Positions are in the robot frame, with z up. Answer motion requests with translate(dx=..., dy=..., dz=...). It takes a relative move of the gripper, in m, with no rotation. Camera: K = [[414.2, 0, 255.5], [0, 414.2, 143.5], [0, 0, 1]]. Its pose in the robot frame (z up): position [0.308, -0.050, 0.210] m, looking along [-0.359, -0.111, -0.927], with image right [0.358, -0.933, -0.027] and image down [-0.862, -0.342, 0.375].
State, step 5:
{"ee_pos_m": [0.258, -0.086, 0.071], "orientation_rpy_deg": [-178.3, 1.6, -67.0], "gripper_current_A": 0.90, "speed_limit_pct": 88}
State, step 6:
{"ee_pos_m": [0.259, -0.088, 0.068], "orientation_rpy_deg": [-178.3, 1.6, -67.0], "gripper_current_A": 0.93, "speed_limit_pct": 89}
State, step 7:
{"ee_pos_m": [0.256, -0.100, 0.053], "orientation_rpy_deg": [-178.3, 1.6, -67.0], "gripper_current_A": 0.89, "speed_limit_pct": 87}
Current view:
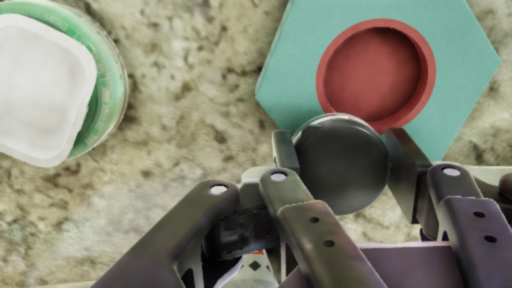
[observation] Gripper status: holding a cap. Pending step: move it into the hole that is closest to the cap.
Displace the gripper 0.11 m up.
translate(dx=0.000, dy=0.000, dz=0.110)
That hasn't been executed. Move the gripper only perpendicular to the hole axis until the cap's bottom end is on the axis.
translate(dx=0.035, dy=-0.004, dz=0.000)
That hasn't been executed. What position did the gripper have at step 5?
[0.258, -0.086, 0.071]
